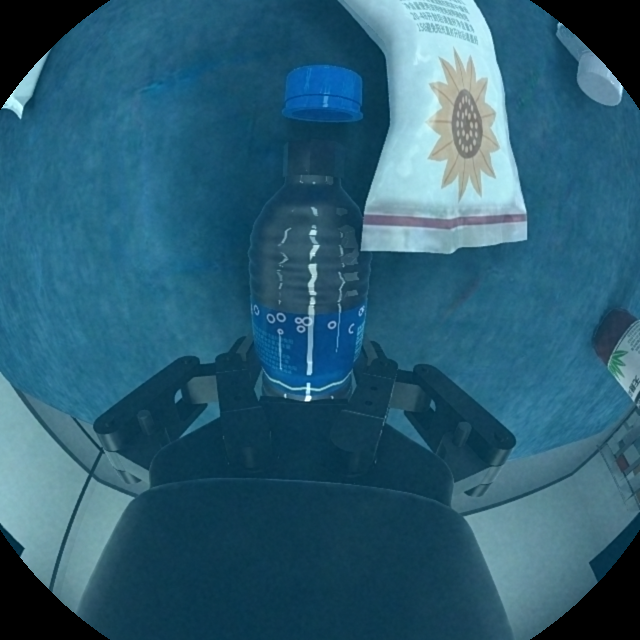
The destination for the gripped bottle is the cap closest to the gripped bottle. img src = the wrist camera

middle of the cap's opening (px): x=322, y=115
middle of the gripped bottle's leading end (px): x=314, y=145
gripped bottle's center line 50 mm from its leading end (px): x=310, y=255
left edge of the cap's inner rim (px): x=291, y=114
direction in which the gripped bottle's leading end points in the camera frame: [0.04, -0.90, -0.44]
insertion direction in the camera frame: [0.05, -0.84, -0.54]
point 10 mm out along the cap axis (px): x=321, y=137
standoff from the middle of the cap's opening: 13.2 mm
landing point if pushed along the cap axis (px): x=315, y=116
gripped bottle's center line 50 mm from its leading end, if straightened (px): x=309, y=252

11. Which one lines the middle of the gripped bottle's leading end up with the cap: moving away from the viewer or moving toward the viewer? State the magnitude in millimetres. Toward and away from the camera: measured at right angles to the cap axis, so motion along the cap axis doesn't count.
Unclear from this view: somewhere between 8.0 mm toward and 2.0 mm away. I'd look again from closer, or from another side.

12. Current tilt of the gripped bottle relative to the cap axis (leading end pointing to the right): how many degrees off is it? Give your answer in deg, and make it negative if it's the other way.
-1

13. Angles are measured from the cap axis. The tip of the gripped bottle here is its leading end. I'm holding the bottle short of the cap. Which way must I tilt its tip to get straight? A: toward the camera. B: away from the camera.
A

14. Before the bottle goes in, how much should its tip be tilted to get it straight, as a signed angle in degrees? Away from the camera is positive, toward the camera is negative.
-7°
